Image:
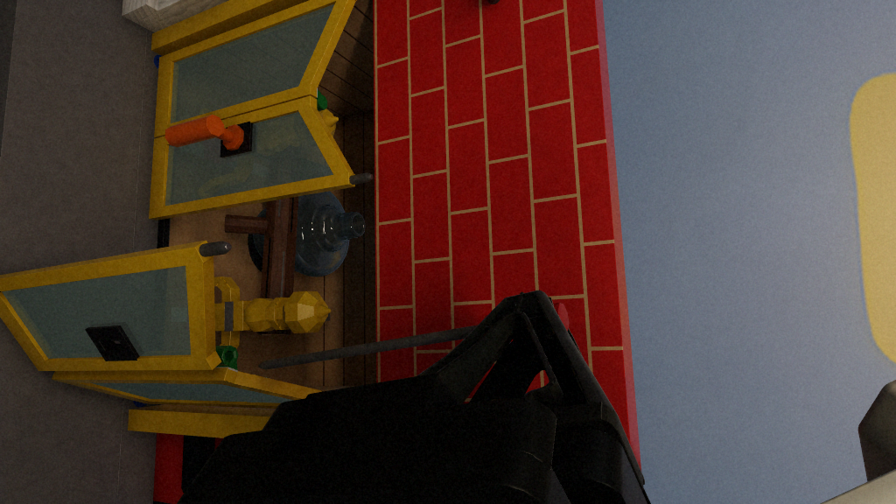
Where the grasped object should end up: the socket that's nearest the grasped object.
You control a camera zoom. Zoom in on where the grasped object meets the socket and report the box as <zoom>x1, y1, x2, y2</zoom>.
<zoom>190, 290, 320, 420</zoom>
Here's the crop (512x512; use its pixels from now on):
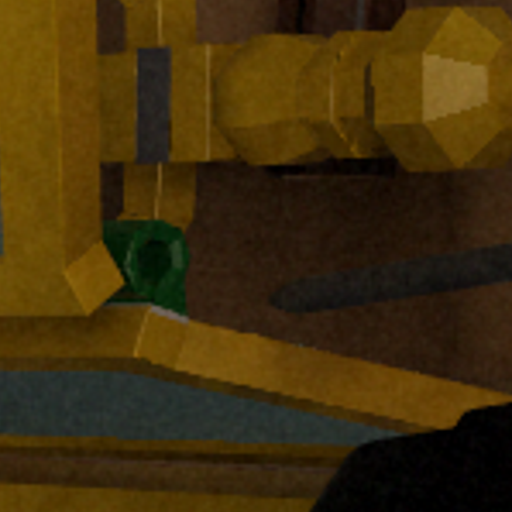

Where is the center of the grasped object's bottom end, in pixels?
x=273, y=300

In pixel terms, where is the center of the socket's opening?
x=159, y=260

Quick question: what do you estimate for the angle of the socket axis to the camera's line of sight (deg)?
41°

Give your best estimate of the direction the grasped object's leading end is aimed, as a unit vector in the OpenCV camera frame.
[-0.86, 0.21, 0.47]

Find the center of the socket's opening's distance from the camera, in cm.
26.3 cm

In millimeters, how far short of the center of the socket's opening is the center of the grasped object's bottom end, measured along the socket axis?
15.7 mm

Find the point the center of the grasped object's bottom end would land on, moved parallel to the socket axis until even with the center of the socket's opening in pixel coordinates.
x=173, y=300

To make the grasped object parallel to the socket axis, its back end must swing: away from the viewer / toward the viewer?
away

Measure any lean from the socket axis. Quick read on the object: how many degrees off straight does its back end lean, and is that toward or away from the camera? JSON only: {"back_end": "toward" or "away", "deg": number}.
{"back_end": "toward", "deg": 3}

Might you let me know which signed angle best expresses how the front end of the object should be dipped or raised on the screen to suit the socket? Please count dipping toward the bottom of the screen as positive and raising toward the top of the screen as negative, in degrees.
-6°

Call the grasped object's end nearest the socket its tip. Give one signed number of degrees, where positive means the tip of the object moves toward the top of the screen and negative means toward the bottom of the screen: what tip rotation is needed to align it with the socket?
6

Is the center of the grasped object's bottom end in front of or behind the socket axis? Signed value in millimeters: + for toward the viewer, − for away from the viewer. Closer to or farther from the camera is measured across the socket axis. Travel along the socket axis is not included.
-2.3

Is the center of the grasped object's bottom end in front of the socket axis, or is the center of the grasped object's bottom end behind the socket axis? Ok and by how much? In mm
behind, 2.3 mm
